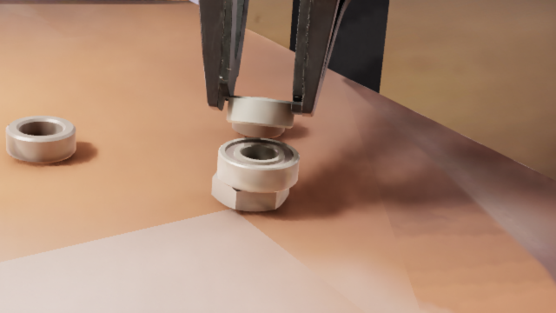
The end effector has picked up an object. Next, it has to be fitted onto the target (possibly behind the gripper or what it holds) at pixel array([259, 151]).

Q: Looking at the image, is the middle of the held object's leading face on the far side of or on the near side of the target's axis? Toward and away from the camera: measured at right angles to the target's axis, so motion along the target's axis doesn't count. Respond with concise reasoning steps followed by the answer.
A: Leading end at [259, 125], target at [259, 151]
Gap along the axis ≈ 6.8 mm
Pushed straight on, it lands at [258, 149]
Its miss has a component of 2.0 px to the far side
Scale that way ≈ 1.42 px/mm
Offset = 2.0 / 1.42 = 1.4 mm
So: far side
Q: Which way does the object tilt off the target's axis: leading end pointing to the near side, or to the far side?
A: near side
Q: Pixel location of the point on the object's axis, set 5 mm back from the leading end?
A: [261, 106]
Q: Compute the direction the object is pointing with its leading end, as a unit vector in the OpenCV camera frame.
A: [-0.10, 0.99, 0.04]
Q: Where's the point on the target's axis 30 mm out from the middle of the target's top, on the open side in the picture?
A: [266, 41]
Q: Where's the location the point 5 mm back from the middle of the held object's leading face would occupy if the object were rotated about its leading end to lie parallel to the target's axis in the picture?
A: [260, 107]
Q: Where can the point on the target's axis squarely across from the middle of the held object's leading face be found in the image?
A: [260, 127]
